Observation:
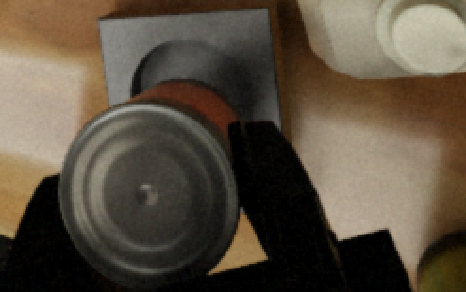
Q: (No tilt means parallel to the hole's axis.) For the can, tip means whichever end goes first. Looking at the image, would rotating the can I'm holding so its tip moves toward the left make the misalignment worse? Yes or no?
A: Yes
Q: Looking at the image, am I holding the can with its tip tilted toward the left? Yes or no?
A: Yes
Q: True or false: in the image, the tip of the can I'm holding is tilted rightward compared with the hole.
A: False
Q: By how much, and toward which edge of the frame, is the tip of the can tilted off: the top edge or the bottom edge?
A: 10.9° toward the bottom edge
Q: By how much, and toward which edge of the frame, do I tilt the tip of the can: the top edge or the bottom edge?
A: 10.9° toward the top edge
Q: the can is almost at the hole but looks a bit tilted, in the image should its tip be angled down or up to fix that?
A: its tip should be angled up.
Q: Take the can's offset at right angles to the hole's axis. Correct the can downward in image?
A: No
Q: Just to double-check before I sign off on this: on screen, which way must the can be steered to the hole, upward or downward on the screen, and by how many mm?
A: Upward, 7.6 mm
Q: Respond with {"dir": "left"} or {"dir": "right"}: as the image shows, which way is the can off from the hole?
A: {"dir": "right"}
